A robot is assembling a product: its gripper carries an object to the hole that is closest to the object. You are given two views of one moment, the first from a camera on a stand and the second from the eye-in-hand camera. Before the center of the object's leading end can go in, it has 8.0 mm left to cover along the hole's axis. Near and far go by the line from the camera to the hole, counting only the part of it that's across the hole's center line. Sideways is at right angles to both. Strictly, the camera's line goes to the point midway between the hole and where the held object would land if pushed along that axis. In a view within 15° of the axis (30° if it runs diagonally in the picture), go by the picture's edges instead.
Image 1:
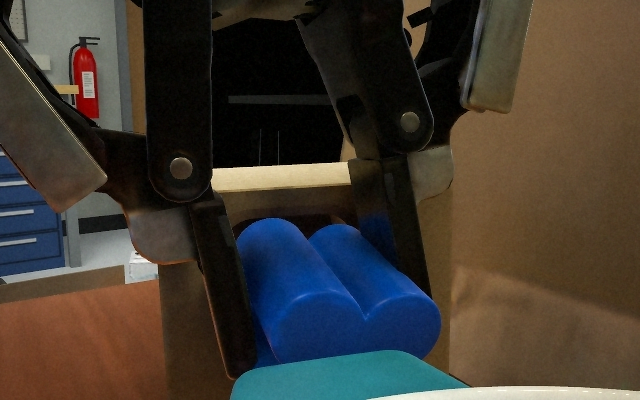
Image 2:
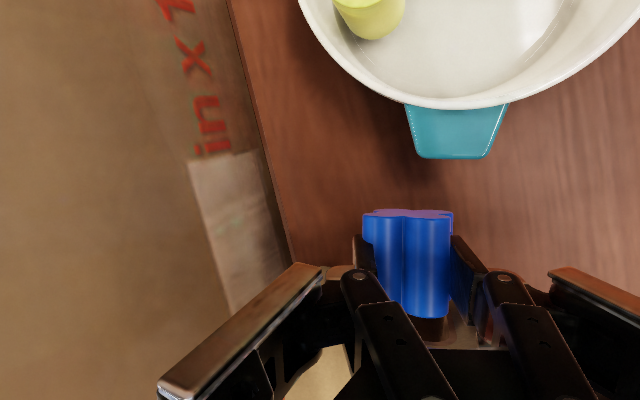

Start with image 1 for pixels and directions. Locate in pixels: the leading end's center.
(295, 283)

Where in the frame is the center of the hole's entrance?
(289, 280)

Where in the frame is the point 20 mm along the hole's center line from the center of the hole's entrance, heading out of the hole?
(304, 306)

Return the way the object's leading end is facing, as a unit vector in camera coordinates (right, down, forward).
[-0.32, -0.31, 0.90]

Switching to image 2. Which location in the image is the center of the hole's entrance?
(405, 315)

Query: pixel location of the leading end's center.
(407, 301)

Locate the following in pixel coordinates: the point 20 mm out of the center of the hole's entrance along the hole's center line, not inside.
(410, 275)

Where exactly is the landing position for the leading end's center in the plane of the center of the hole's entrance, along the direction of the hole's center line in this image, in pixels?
(405, 317)

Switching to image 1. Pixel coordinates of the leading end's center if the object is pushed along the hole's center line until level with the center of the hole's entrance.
(289, 274)

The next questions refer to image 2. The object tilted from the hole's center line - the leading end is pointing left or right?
right

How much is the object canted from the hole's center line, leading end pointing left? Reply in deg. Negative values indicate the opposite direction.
-5

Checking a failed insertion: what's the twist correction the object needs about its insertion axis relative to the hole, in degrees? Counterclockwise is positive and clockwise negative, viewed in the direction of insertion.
11°

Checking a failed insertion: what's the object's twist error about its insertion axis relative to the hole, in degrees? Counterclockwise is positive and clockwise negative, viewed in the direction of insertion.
-11°

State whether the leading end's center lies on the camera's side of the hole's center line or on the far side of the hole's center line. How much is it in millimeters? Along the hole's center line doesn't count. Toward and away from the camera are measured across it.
camera's side, 2 mm

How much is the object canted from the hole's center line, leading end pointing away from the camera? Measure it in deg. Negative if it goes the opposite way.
-8

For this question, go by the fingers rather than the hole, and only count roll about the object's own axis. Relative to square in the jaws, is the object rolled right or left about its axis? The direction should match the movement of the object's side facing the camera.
left
